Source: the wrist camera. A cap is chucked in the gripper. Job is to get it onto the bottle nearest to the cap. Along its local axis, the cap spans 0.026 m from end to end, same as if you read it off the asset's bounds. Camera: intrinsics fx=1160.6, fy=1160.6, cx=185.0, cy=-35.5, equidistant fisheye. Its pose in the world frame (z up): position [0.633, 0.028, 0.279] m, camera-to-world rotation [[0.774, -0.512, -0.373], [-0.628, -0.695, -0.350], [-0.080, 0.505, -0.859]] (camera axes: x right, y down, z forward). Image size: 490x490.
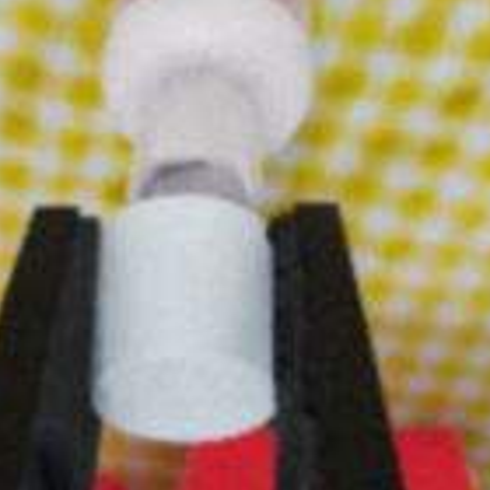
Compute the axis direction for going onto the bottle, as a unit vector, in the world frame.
[0.00, 0.00, -1.00]
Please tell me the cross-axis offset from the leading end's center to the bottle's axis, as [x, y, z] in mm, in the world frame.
[0.2, -0.3, 0.0]
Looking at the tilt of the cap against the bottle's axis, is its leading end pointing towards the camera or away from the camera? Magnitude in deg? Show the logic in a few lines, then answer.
Leading end at (186, 246)
20 mm back along its center line: (185, 365)
If it were straight, that would be at (174, 349)
The difference has a component of 16.3 px away from the camera
At about 4.72 px/mm, that's 16.3 / 4.72 = 3.5 mm
Its back end leans asin(3.5 / 20) = 10° that way, so its leading end points towards the camera
Final answer: towards, 10 deg
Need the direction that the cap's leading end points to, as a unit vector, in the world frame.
[0.06, 0.18, -0.98]
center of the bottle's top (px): (194, 201)
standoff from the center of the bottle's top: 10.2 mm
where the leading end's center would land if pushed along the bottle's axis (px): (192, 200)
